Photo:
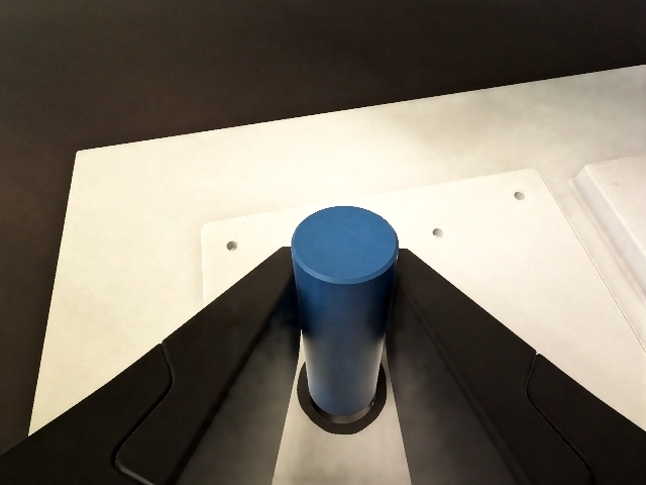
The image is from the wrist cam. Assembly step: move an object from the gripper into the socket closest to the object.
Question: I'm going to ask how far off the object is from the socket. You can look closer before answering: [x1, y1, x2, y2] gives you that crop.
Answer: [130, 165, 450, 485]
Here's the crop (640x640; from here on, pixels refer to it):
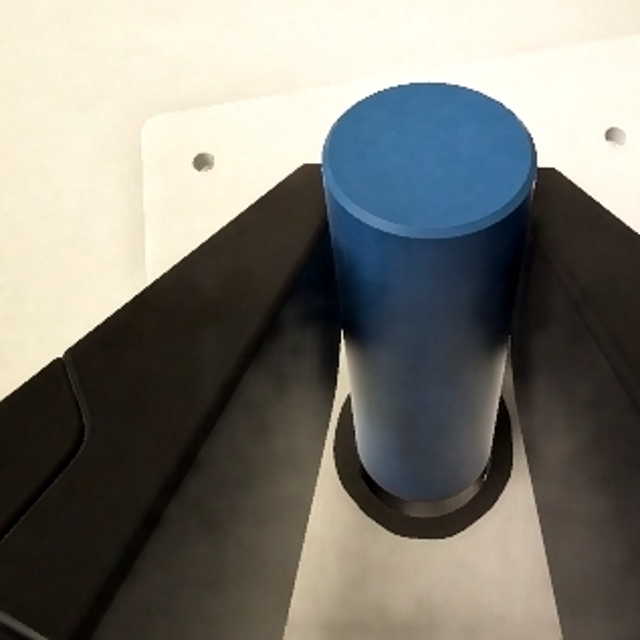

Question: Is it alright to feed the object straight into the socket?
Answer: Not yet. Tilt the object's rear end 14° down in the image, pivoting on its bottom. Then guide it straight in.

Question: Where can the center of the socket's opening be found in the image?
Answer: (423, 441)

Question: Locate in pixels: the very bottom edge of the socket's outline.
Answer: (425, 518)

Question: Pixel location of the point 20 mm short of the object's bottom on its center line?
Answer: (425, 349)

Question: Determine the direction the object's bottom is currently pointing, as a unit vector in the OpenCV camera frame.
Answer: [0.03, 0.69, 0.72]

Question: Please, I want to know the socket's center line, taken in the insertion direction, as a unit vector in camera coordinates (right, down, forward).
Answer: [0.03, 0.50, 0.87]

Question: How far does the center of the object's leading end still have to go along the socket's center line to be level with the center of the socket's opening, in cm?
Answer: Unclear from nearly end-on: about 0 to 0.7 cm. A look from the side would settle it.

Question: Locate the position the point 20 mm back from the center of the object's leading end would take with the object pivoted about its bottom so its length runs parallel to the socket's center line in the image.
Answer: (427, 396)

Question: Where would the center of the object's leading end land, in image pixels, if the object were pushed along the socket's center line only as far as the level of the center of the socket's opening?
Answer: (423, 439)

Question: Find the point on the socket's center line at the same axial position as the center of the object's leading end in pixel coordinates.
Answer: (423, 436)
